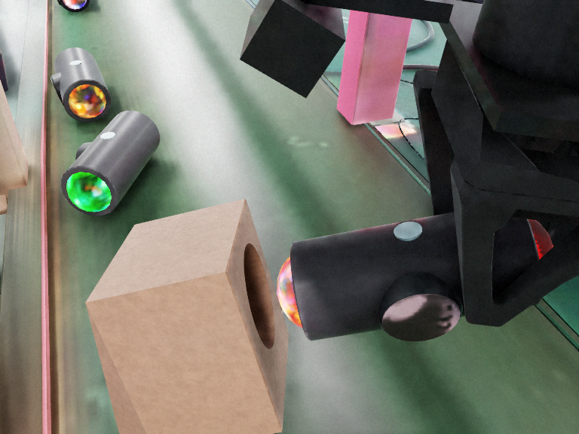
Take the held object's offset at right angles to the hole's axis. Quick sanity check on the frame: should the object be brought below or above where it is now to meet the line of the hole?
Above
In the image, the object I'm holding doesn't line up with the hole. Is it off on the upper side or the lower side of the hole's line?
lower
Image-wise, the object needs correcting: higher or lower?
Higher
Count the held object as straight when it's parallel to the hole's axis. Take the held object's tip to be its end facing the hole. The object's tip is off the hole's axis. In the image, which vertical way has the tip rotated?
Up
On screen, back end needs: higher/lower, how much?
Higher, 2°
